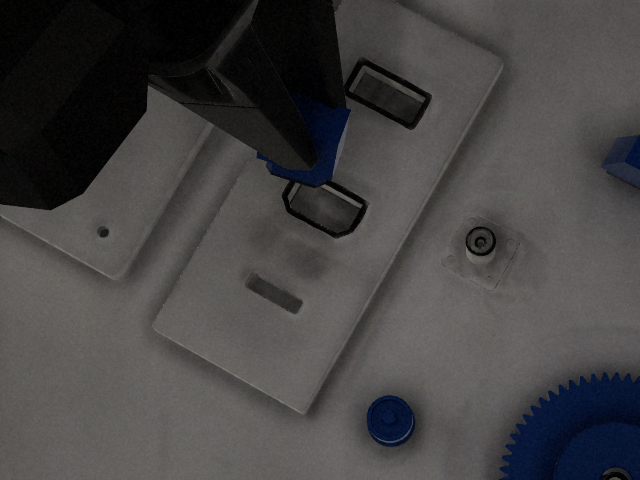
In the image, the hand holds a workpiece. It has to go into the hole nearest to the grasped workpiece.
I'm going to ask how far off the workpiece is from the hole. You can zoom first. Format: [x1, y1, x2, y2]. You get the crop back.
[210, 70, 400, 260]
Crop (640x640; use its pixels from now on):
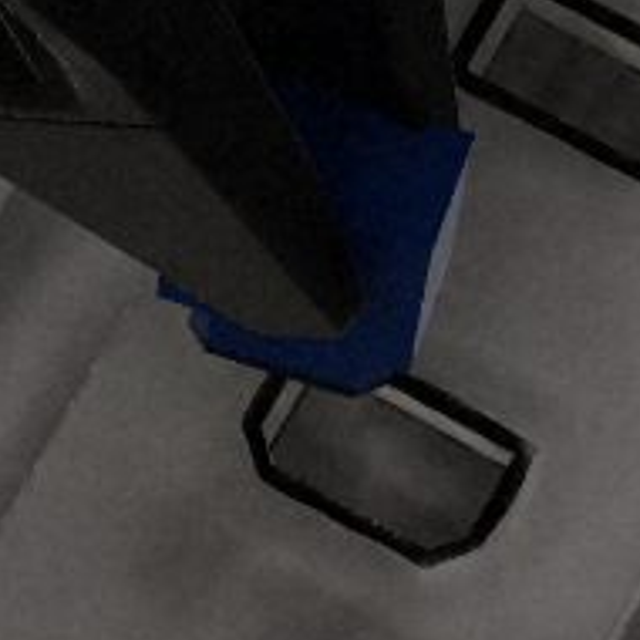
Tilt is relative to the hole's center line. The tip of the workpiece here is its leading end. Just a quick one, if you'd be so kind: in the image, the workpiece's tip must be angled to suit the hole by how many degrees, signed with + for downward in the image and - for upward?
-20°
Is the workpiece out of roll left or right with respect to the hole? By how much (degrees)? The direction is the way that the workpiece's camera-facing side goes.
right, 13°
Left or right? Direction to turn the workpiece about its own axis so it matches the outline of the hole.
left
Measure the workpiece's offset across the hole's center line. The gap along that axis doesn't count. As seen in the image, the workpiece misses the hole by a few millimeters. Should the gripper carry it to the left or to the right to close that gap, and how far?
To the right, 5.2 mm
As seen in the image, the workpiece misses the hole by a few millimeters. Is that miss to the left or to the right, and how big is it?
To the left, 5.2 mm
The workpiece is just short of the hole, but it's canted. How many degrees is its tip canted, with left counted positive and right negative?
+10°
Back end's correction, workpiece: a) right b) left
b
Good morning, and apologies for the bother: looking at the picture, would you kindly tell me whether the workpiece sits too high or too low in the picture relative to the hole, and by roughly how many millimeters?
Too high, by 3.9 mm
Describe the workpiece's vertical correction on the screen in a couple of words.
Move it down
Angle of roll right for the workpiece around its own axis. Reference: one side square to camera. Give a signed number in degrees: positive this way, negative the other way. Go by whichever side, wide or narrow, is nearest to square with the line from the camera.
-9
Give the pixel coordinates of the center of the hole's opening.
(380, 451)
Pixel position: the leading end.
(293, 337)
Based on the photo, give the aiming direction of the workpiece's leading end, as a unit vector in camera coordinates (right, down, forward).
[-0.10, 0.51, 0.86]
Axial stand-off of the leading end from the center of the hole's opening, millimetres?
Can't tell exactly from nearly end-on: probably 0 to 44 mm. A side view would settle it.
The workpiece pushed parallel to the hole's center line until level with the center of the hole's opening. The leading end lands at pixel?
(319, 407)
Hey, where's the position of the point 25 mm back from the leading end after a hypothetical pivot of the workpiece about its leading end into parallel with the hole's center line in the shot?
(266, 265)
